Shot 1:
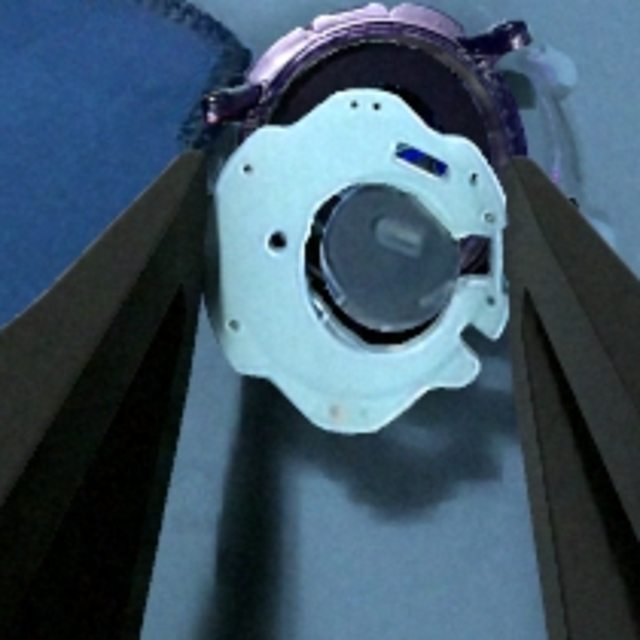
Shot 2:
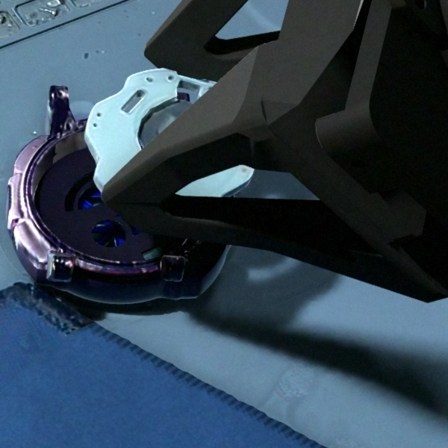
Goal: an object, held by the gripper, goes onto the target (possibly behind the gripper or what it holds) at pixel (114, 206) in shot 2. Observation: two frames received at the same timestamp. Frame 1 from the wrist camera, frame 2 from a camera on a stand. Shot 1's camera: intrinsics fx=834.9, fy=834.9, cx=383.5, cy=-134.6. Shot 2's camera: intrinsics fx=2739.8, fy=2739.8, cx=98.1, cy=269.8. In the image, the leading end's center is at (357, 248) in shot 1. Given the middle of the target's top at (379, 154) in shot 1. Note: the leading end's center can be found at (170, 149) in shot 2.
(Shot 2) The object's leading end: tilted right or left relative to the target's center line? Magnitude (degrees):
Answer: left, 1°

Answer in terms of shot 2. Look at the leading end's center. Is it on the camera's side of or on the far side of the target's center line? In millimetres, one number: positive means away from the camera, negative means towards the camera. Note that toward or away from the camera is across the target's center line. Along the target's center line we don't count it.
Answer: -8.4

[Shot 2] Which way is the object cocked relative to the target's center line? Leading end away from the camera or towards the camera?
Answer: away
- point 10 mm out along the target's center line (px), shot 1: (388, 154)
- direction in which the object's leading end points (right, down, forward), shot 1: [0.01, 0.29, 0.96]
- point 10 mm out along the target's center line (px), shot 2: (118, 179)
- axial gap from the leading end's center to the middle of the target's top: 33.2 mm
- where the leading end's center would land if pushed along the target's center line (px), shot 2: (154, 241)
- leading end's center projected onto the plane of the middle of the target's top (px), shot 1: (335, 227)

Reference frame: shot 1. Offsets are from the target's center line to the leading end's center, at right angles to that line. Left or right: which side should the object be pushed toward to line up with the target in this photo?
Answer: right

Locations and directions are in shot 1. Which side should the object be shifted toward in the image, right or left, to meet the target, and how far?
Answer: Right, 7.4 mm
